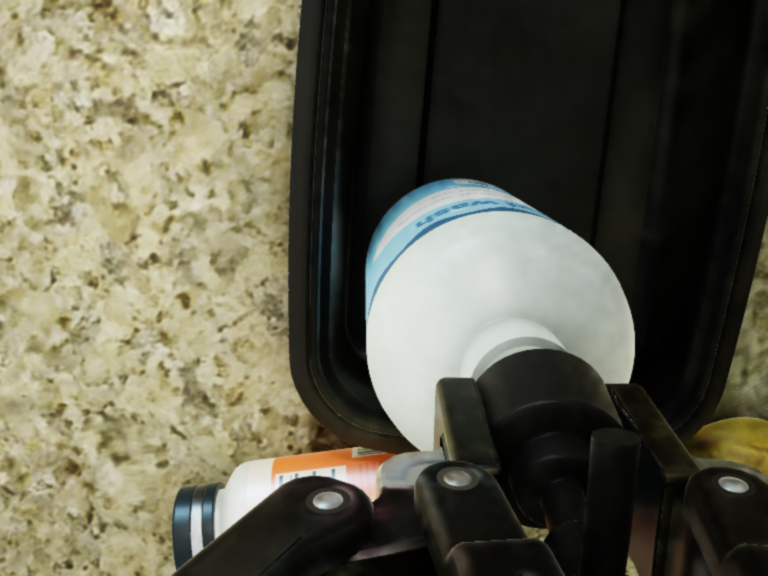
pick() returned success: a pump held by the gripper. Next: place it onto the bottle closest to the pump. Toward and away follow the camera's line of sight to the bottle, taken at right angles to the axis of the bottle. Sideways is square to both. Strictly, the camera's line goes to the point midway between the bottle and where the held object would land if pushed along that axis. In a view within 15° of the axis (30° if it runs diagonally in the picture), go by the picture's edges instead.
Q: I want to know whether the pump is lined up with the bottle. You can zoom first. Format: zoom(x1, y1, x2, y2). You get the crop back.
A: zoom(370, 206, 740, 576)
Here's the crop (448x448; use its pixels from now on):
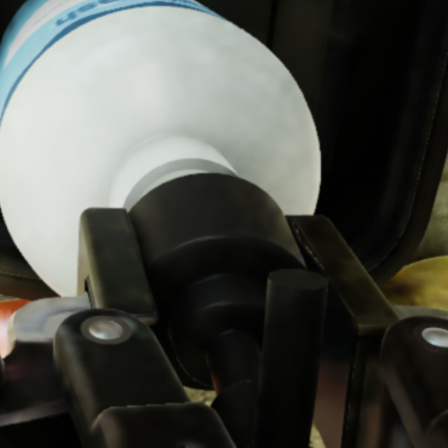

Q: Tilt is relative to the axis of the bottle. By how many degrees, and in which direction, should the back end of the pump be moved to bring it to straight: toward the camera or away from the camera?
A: 11.2°, toward the camera

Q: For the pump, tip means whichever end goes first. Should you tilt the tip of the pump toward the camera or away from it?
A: away

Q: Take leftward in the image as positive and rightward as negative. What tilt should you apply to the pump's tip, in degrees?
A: 8.3°

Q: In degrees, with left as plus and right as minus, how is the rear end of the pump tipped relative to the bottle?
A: +8.3°

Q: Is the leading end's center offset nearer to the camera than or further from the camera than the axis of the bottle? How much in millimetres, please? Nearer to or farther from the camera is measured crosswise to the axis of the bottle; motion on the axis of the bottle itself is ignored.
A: 0 mm
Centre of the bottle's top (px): [189, 226]
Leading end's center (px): [202, 246]
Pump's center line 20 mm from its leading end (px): [224, 323]
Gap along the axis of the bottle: 11 mm
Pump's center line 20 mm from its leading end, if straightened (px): [230, 293]
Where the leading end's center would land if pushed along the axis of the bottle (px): [188, 223]
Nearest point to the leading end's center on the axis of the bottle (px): [202, 248]
